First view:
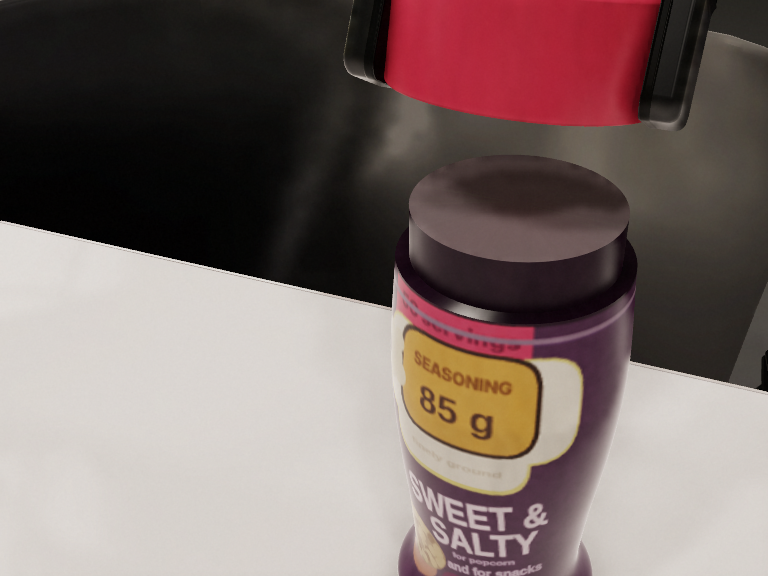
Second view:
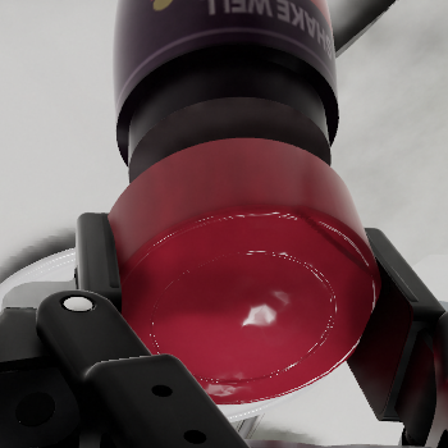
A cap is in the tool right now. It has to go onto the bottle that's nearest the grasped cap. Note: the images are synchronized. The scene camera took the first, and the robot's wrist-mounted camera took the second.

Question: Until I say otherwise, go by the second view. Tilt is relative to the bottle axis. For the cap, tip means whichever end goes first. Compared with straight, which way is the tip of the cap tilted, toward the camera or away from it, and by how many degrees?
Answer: Away from the camera, 12°

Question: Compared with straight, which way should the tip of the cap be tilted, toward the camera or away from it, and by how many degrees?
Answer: Toward the camera, 12°

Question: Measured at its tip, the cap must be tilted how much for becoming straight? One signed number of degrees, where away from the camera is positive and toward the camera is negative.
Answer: -12°

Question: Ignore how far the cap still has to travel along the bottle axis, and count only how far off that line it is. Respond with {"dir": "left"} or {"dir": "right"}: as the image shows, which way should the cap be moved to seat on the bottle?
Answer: {"dir": "right"}

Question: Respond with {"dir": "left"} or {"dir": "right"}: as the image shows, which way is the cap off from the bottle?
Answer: {"dir": "left"}

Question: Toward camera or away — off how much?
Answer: 3 mm toward the camera.

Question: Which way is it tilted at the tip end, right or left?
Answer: left

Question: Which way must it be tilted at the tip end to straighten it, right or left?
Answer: right
